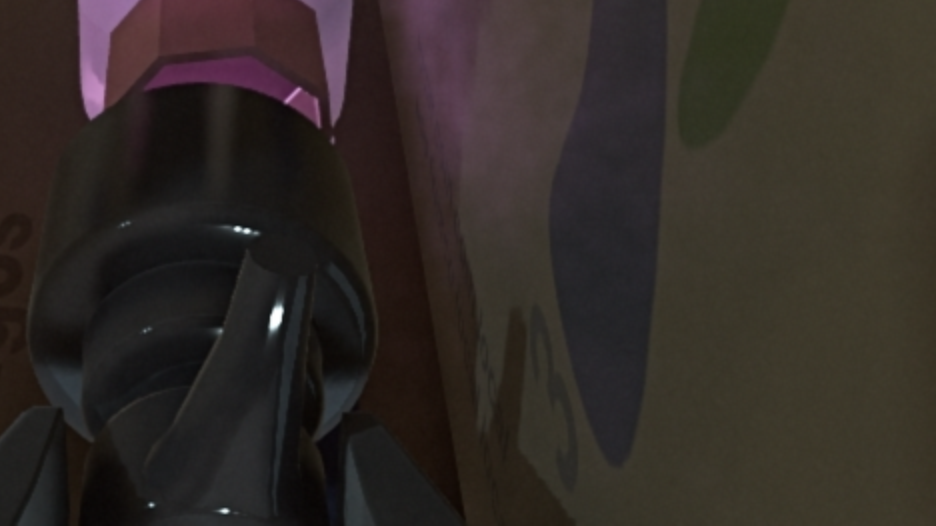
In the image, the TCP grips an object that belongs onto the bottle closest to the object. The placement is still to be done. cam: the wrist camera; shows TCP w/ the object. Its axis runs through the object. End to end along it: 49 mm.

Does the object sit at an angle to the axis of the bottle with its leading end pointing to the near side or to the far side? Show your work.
If it were straight, the object would be seen about 41° from end-on
It's seen about 37° from end-on
Its tail end leans 41 - 37 = 4° to the near side, so its leading end points to the far side
So: Far side
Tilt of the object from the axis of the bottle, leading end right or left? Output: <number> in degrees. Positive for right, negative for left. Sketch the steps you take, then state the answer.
Leading end at (200, 213)
30 mm back along its center line: (202, 411)
If it were straight, that would be at (204, 425)
The difference has a component of 1.1 px left
At about 10.66 px/mm, that's 1.1 / 10.66 = 0.1 mm
Its tail end leans asin(0.1 / 30) = 0° that way
So: 0
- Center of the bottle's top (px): (219, 144)
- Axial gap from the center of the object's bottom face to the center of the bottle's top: 12.0 mm
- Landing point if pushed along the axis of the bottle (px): (199, 148)
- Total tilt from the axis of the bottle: 4 degrees
